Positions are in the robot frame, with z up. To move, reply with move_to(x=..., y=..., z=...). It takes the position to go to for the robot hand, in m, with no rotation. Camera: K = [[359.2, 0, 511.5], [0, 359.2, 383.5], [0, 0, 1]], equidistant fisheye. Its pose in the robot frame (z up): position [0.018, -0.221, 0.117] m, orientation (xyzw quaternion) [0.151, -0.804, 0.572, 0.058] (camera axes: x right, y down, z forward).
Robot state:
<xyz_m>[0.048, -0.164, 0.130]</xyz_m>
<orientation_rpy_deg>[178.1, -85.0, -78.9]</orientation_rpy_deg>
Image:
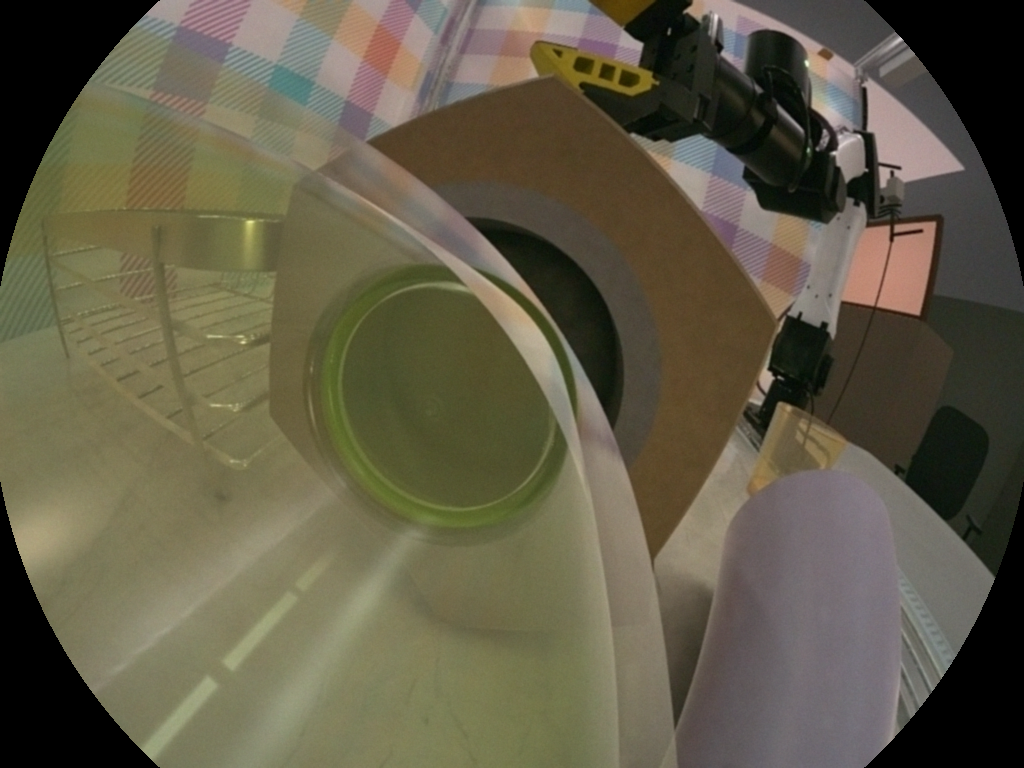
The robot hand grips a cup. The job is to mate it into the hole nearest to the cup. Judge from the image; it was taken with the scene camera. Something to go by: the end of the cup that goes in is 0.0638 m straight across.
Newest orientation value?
[178.1, -85.0, -78.9]
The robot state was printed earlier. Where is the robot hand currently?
[0.048, -0.164, 0.130]
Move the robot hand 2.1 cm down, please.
move_to(x=0.048, y=-0.164, z=0.109)
